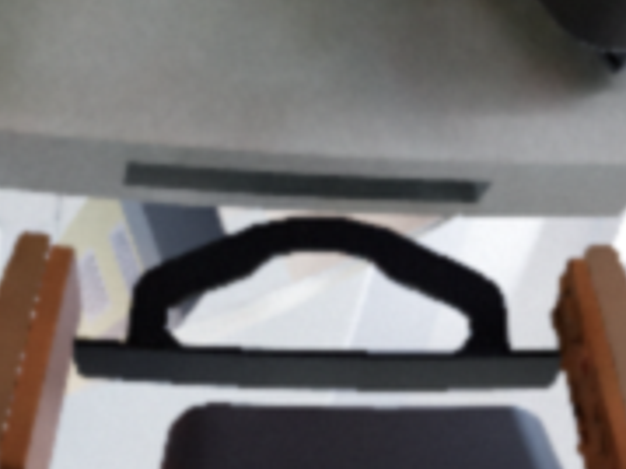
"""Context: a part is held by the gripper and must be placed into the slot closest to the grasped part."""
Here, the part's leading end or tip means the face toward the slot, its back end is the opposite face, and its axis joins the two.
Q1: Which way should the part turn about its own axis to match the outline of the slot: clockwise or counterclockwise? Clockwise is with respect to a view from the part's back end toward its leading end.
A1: clockwise
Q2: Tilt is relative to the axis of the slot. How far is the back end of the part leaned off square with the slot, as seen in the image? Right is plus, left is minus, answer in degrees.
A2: -4°
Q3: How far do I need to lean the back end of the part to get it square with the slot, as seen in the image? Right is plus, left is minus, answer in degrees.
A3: 4°
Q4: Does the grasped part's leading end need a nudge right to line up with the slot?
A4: no
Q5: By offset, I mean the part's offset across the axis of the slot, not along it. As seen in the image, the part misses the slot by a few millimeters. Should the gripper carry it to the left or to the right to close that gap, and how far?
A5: To the left, 1 mm
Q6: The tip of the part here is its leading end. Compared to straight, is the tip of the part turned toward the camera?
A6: No
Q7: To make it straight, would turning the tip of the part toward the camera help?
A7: Yes
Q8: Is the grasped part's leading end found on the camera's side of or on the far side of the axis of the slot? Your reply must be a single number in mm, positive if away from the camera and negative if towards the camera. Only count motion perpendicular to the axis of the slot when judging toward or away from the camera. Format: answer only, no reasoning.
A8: -6
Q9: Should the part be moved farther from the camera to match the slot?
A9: Yes
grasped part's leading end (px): (320, 219)
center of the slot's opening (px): (312, 186)
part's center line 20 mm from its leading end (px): (319, 343)
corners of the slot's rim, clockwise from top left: (127, 161), (493, 180), (477, 202), (122, 185)
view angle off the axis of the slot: 62°
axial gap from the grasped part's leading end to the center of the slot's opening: 9 mm
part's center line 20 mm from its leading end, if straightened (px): (331, 350)
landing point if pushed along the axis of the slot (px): (316, 166)
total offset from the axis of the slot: 6 mm
